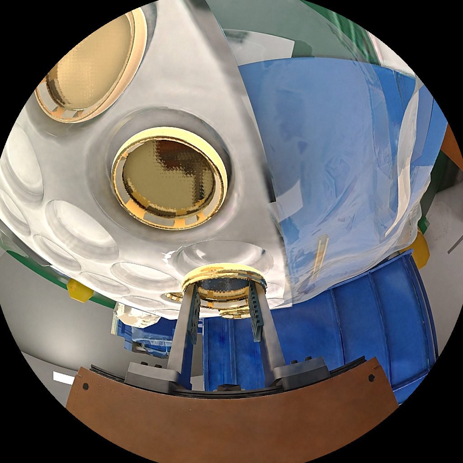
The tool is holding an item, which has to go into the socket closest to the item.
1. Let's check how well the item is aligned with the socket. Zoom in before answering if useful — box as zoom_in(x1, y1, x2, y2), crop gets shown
zoom_in(140, 180, 340, 380)
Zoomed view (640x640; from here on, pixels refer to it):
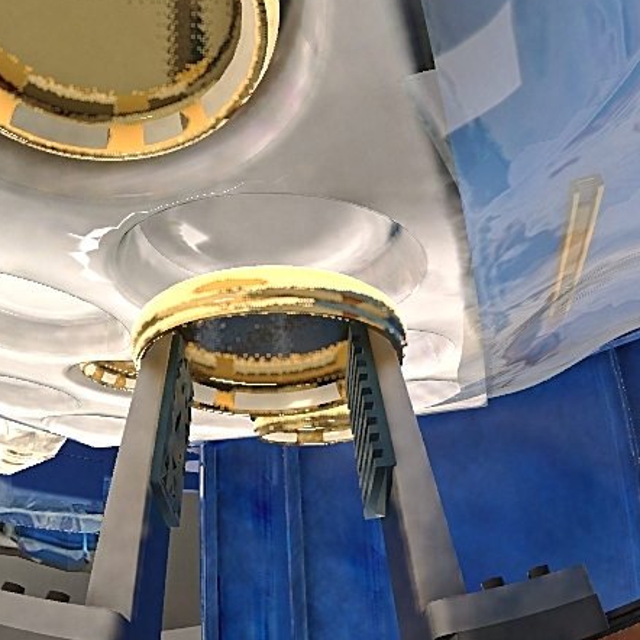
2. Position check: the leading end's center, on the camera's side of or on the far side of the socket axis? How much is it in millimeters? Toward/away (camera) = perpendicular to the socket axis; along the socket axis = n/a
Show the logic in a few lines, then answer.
Leading end at (268, 335), socket at (269, 284)
Gap along the axis ≈ 16.2 mm
Pushed straight in, it lands at (267, 278)
Its miss has a component of 6.5 px towards the camera
Scale that way ≈ 1.61 px/mm
Offset = 6.5 / 1.61 = 4.0 mm
Answer: 4.0 mm to the camera's side
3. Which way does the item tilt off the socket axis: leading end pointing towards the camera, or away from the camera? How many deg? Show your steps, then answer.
Leading end at (268, 335)
10 mm back along its center line: (270, 372)
If it were straight, that would be at (270, 374)
The difference has a component of 1.4 px towards the camera
At about 1.1 px/mm, that's 1.4 / 1.1 = 1.3 mm
Its rear end leans asin(1.3 / 10) = 7° that way, so its leading end points away from the camera
Answer: 7 degrees away
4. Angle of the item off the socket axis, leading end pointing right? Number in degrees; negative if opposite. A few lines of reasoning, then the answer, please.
Leading end at (268, 335)
10 mm back along its center line: (270, 372)
If it were straight, that would be at (270, 374)
The difference has a component of 0.1 px right
At about 4.17 px/mm, that's 0.1 / 4.17 = 0.0 mm
Its rear end leans asin(0.0 / 10) = 0° that way
Answer: 0
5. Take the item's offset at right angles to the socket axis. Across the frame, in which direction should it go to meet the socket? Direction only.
right
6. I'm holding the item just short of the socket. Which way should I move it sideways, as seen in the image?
Right.
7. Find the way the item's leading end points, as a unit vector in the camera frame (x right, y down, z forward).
[-0.05, -0.70, 0.71]
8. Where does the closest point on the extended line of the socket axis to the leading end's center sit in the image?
(271, 341)
